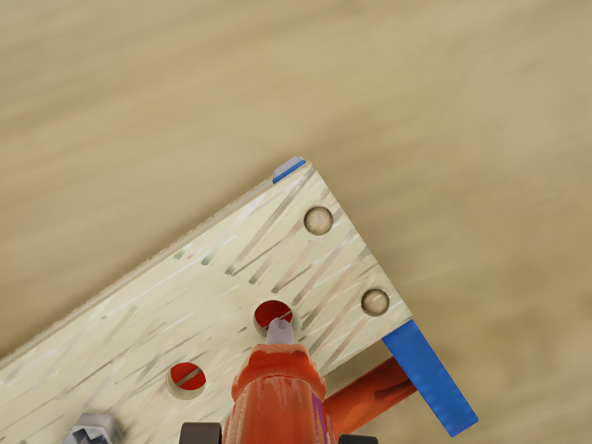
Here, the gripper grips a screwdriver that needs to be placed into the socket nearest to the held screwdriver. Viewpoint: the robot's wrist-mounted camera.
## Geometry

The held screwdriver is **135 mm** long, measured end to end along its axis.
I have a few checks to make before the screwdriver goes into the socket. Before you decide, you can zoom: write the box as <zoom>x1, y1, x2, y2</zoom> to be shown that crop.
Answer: <zoom>220, 280, 320, 380</zoom>
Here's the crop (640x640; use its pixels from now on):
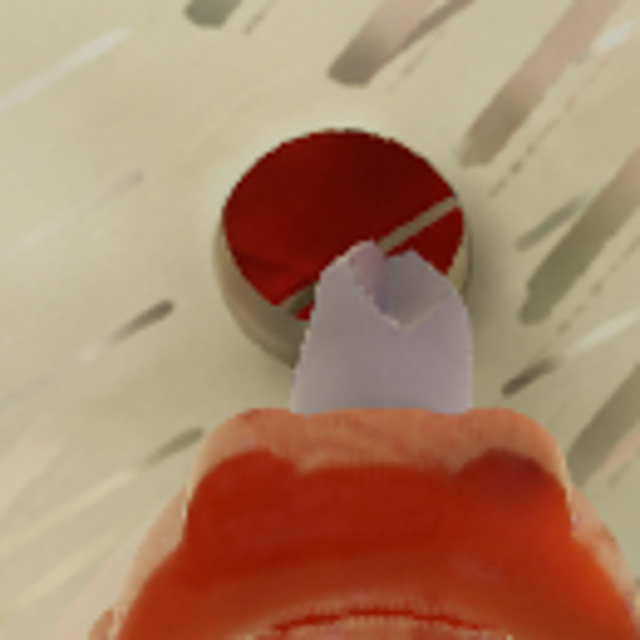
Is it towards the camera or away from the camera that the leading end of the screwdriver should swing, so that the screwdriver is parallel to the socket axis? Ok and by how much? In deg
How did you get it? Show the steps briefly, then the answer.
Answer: If it were straight, the screwdriver would be seen about 17° from end-on
It's seen about 17° from end-on
Its tail end leans 17 - 17 = 0°
Answer: 0°
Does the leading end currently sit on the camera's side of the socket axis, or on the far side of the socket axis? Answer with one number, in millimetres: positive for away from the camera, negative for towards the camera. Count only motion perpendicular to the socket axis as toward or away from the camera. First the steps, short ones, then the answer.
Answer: Leading end at (380, 279), socket at (341, 253)
Gap along the axis ≈ 0.1 mm
Pushed straight in, it lands at (380, 279)
Its miss has a component of 25.2 px away from the camera
Scale that way ≈ 16.67 px/mm
Offset = 25.2 / 16.67 = 1.5 mm
Answer: 1.5
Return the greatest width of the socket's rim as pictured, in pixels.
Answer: 253 px
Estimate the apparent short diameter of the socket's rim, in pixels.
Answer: 243 px
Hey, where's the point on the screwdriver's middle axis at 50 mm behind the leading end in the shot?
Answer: (381, 609)
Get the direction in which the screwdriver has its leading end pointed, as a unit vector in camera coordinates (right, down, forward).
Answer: [-0.03, -0.13, 0.99]
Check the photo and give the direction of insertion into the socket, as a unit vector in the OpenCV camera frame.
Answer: [-0.03, -0.13, 0.99]
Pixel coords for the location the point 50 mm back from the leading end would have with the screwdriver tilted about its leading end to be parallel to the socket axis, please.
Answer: (382, 607)
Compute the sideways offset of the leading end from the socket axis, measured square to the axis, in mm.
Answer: 2.7 mm
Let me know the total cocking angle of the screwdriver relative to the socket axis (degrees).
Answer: 0°
